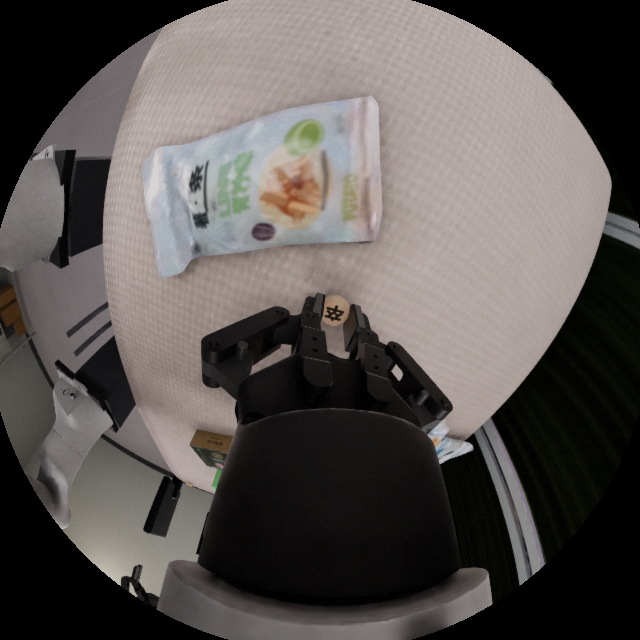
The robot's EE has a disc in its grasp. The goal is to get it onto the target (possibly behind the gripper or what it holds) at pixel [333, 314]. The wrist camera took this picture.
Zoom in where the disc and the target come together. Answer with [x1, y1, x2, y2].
[280, 250, 380, 350]
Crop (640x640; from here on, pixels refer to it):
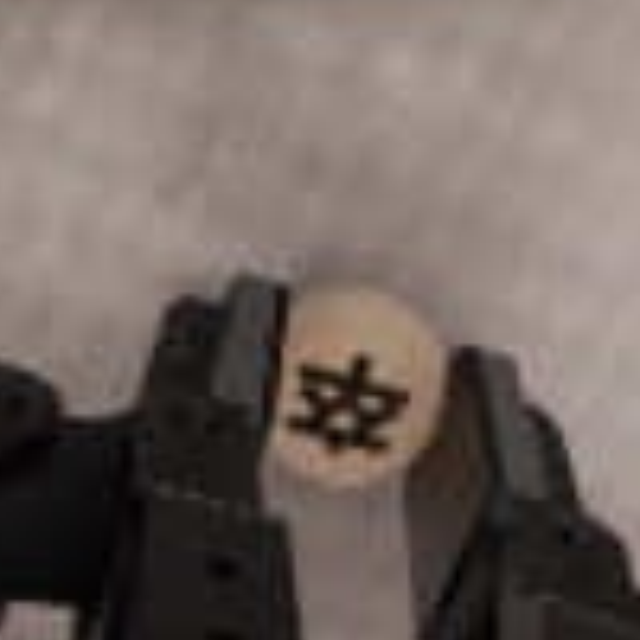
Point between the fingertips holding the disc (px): [349, 404]
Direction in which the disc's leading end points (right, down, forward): [0.05, -0.48, 0.88]
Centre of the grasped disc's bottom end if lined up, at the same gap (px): [345, 429]
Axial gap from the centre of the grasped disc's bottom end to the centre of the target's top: 3.9 mm
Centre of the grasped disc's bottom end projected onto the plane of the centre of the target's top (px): [346, 353]
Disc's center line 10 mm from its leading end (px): [347, 401]
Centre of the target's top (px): [345, 415]
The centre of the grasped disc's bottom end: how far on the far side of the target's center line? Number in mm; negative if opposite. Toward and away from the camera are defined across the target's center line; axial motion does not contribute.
-9.2
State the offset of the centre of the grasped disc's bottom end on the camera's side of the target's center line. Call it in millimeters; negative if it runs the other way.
9.2
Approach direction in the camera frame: [0.05, -0.49, 0.87]
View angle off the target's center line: 28°
